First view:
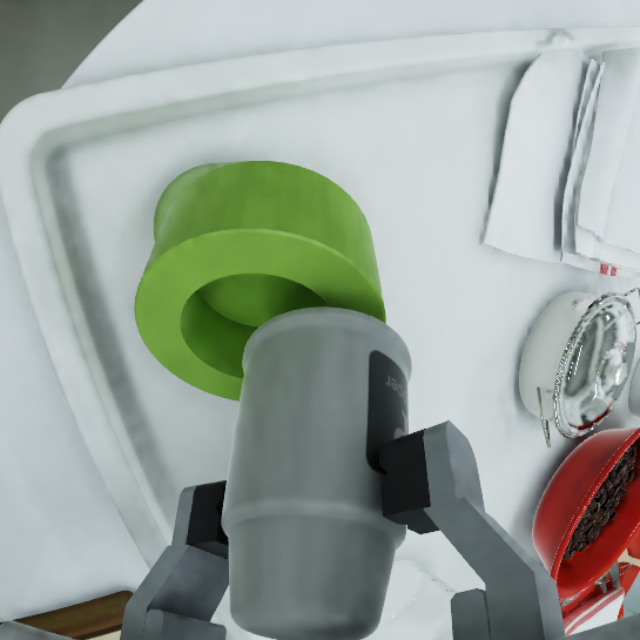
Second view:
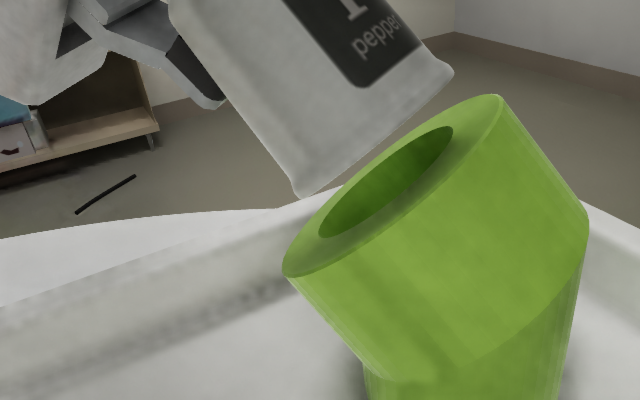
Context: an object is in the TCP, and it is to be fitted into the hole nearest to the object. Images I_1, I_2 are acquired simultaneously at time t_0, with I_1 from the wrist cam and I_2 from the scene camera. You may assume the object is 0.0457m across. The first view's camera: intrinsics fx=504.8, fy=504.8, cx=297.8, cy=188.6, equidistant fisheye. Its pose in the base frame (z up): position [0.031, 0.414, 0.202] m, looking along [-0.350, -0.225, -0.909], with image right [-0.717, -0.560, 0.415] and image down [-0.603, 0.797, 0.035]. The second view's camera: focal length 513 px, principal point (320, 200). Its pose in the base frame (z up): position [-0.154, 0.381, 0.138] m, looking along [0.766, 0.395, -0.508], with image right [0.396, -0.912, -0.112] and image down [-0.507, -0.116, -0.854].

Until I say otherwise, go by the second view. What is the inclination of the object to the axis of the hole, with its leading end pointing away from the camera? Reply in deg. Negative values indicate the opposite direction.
-5.0
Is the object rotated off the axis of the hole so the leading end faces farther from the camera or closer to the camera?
closer
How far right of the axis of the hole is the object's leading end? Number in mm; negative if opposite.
5.4
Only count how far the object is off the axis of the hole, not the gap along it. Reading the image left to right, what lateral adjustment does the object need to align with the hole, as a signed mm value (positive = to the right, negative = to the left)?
-5.4 mm
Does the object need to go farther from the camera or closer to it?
Farther from the camera, by 18.9 mm.
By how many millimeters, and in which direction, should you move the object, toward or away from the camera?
18.9 mm away from the camera
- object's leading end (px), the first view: (327, 366)
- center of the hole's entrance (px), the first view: (258, 333)
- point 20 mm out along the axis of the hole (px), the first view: (253, 387)
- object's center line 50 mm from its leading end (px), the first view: (312, 537)
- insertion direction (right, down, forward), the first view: [0.01, -0.51, 0.86]
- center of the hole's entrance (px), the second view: (382, 180)
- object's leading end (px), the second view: (375, 138)
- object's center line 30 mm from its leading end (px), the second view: (293, 37)
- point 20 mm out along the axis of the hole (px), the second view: (336, 125)
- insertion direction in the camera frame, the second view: [0.64, 0.75, 0.16]
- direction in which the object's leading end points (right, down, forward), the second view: [0.64, 0.76, 0.08]
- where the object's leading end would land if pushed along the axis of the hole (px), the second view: (409, 180)
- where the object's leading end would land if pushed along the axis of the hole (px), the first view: (325, 331)
